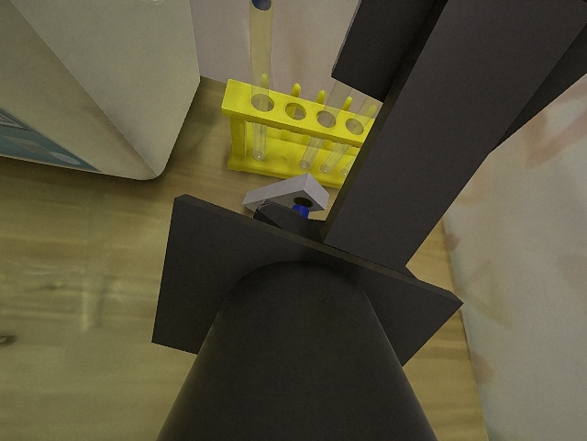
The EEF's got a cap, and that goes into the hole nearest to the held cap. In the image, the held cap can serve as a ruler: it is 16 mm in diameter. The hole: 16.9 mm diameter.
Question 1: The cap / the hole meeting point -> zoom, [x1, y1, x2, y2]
[260, 160, 360, 260]
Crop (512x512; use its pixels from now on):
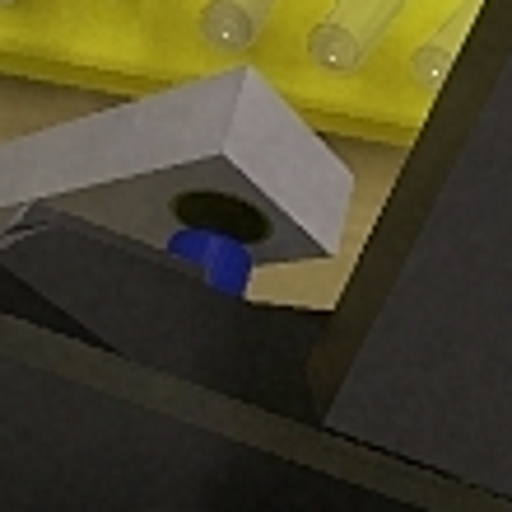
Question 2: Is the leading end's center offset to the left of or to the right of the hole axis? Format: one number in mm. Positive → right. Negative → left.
0
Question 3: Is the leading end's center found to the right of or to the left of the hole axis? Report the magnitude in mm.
0 mm
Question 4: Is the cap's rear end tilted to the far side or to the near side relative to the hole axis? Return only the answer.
far side
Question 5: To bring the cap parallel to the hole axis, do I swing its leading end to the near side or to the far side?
far side
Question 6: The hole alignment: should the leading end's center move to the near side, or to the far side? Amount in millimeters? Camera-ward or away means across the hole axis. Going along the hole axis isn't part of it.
near side, 4 mm
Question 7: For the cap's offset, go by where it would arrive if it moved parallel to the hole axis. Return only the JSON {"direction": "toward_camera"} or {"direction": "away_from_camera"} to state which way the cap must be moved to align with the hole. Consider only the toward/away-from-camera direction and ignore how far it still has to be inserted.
{"direction": "toward_camera"}
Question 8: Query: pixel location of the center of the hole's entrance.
(220, 218)
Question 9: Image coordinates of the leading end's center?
(211, 248)
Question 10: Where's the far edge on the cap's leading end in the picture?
(207, 263)
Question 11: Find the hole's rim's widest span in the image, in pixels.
96 px
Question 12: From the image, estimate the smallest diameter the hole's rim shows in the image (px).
45 px
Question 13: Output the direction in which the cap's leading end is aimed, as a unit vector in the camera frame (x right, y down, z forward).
[0.27, -0.92, 0.28]
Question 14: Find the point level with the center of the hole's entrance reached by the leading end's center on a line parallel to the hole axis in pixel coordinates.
(217, 229)
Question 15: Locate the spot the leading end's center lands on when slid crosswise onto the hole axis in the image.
(215, 238)
